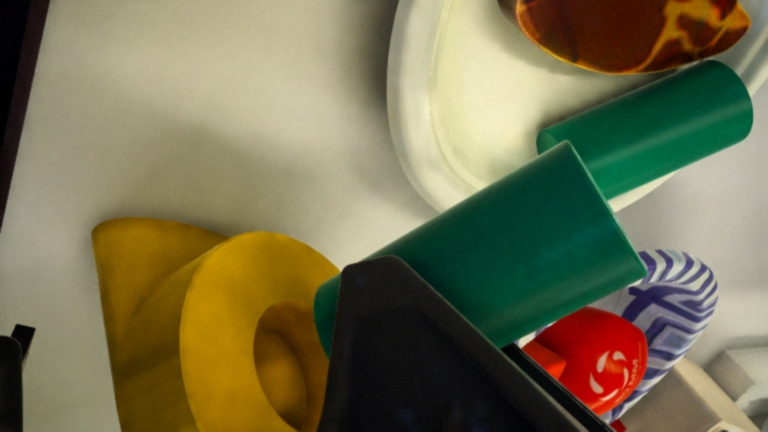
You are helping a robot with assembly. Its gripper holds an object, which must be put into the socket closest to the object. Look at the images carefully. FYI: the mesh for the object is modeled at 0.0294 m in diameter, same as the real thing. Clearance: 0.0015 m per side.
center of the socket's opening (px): (306, 364)
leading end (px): (355, 341)
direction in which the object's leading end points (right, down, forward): [-0.81, 0.49, 0.32]
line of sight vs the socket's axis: 49°
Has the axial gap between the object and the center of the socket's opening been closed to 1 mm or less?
no
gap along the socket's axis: 16.4 mm
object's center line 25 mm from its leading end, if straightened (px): (449, 300)
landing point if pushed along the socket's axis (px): (302, 365)
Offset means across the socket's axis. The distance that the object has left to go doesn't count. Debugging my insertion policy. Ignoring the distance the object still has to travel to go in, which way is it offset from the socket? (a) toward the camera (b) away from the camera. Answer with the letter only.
a
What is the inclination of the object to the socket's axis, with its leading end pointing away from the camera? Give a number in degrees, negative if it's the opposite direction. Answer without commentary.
-10
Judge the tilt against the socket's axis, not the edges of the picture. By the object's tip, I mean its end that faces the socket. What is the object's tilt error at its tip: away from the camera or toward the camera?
The tip is off by 10° toward the camera.
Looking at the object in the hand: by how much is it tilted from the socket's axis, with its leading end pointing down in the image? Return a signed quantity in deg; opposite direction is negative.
4
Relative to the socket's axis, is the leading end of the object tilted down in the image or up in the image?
down
